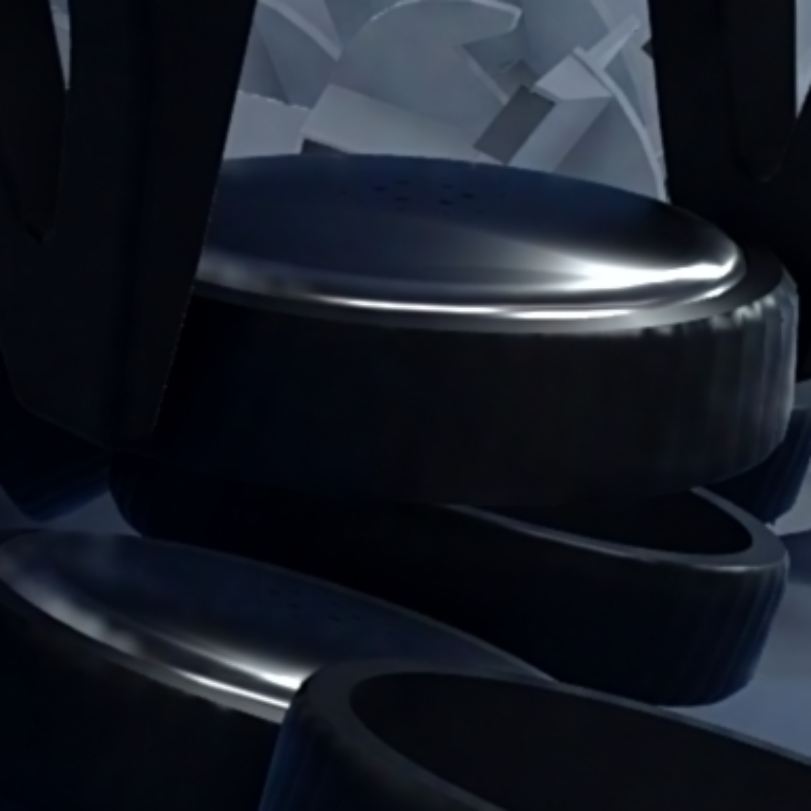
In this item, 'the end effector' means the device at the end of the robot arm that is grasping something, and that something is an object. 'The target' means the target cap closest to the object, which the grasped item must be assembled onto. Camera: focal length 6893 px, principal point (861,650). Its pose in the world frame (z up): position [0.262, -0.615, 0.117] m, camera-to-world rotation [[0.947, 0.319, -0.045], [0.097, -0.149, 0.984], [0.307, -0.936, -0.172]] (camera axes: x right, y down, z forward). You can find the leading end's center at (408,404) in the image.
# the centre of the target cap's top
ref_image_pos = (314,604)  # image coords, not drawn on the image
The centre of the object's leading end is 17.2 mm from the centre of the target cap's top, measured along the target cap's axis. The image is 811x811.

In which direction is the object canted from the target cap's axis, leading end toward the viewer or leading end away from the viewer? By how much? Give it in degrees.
6 degrees away
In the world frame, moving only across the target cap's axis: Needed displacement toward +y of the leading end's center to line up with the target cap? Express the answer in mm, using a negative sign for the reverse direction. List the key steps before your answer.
Move to the right ≈ -2.3 mm, along [0.99, 0.12, 0.00]
Move away from the viewer ≈ 2.2 mm, along [-0.12, 0.99, 0.00]
y: -2.3 × 0.12 + 2.2 × 0.99 = 1.9 mm
So: 1.9
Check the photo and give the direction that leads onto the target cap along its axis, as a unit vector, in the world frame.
[0.00, 0.00, -1.00]
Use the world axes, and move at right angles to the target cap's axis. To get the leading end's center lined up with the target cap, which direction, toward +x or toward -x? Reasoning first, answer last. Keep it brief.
Move to the right ≈ -2.3 mm, along [0.99, 0.12, 0.00]
Move away from the viewer ≈ 2.2 mm, along [-0.12, 0.99, 0.00]
x: -2.3 × 0.99 + 2.2 × -0.12 = -2.5 mm
So: -x
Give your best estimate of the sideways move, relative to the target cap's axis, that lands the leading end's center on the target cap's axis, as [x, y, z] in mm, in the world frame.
[-2.5, 1.9, 0.0]
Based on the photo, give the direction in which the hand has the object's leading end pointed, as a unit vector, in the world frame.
[0.21, 0.12, -0.97]
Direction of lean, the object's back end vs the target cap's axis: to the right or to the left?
left
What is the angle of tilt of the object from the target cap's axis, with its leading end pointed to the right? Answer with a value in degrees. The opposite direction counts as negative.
13
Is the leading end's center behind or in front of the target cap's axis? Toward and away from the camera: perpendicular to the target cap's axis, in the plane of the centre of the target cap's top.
in front
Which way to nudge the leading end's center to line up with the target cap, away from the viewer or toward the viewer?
away
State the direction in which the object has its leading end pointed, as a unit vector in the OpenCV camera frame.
[-0.09, 0.96, 0.28]
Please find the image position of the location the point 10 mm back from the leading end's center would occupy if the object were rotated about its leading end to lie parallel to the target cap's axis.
(448,279)
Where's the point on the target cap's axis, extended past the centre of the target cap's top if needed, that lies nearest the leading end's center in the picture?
(380,391)
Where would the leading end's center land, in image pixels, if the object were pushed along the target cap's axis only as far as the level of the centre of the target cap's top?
(341,618)
